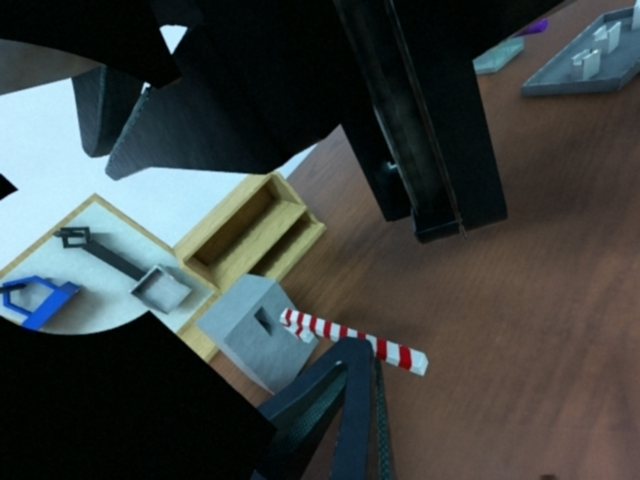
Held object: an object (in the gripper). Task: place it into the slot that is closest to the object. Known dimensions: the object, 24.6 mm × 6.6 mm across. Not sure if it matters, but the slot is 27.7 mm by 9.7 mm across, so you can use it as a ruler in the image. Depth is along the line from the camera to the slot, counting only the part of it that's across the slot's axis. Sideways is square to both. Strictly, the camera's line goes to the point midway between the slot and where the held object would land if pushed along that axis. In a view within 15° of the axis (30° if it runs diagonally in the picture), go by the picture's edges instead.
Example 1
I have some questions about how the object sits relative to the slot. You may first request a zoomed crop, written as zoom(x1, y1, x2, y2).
zoom(210, 230, 440, 460)
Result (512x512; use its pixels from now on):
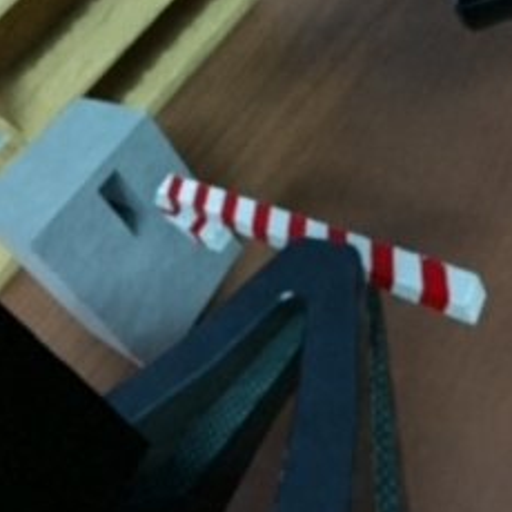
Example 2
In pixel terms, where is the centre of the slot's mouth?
(126, 204)
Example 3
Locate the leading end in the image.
(167, 201)
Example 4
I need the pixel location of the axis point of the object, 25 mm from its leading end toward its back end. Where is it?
(222, 223)
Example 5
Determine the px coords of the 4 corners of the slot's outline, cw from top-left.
(115, 168), (154, 217), (137, 239), (96, 190)
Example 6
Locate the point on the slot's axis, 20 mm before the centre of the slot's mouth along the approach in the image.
(161, 218)
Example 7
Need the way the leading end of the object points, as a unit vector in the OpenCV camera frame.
[-0.71, -0.02, 0.70]
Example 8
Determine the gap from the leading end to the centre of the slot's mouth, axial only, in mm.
33.0
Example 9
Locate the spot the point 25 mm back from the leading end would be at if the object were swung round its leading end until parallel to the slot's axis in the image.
(224, 222)
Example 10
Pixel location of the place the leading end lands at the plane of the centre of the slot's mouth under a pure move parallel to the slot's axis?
(107, 180)
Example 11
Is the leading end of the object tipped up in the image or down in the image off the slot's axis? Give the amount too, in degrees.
0.9° up
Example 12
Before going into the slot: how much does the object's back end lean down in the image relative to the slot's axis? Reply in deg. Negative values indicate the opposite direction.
0.9
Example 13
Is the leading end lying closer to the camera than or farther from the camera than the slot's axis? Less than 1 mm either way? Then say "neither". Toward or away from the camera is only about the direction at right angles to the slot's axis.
closer
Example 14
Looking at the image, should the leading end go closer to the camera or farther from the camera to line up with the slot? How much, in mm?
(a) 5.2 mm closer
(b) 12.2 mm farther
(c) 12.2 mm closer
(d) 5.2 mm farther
b
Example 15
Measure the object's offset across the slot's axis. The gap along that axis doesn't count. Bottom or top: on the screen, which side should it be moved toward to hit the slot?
bottom
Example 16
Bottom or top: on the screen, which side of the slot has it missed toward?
top
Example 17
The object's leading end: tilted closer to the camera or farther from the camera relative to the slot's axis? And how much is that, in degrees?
0.9° farther
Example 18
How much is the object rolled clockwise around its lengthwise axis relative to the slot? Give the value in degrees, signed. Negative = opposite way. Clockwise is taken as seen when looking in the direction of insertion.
0.2
